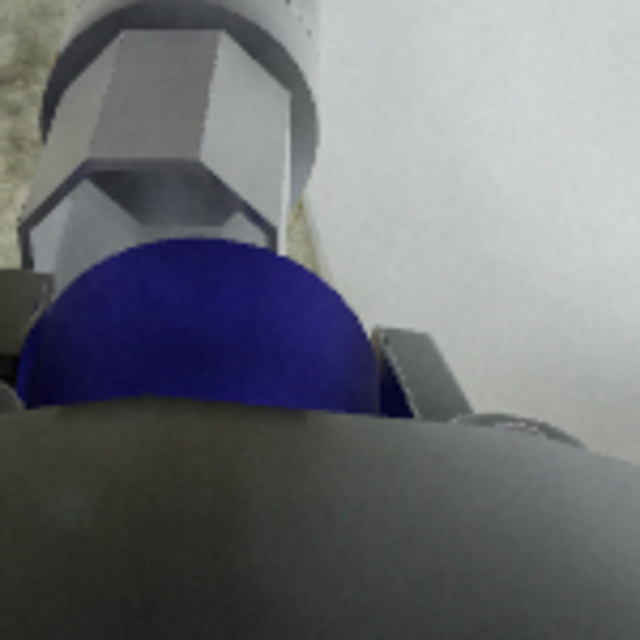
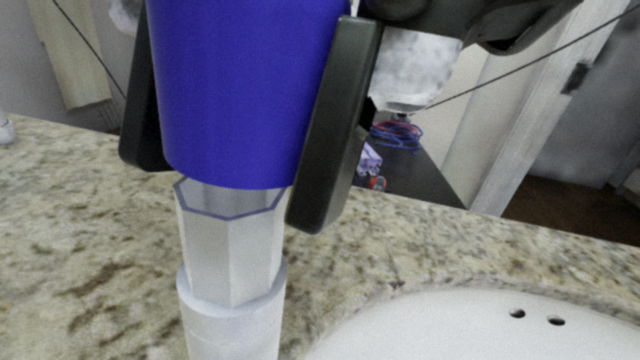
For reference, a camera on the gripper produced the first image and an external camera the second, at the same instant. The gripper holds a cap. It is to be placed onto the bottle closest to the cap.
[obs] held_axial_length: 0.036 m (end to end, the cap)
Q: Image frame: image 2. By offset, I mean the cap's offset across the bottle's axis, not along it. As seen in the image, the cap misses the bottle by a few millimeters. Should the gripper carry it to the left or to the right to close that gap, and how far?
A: To the left, 4.4 mm
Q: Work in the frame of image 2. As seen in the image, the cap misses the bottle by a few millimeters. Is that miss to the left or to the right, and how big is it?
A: To the right, 4.4 mm
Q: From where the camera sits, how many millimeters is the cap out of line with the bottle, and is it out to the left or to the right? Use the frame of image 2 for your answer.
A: 4.4 mm, to the right
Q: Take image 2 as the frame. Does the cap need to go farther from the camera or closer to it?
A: Farther from the camera, by 6.7 mm.
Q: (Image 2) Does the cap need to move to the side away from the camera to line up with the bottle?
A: Yes
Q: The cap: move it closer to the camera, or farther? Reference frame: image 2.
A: Farther
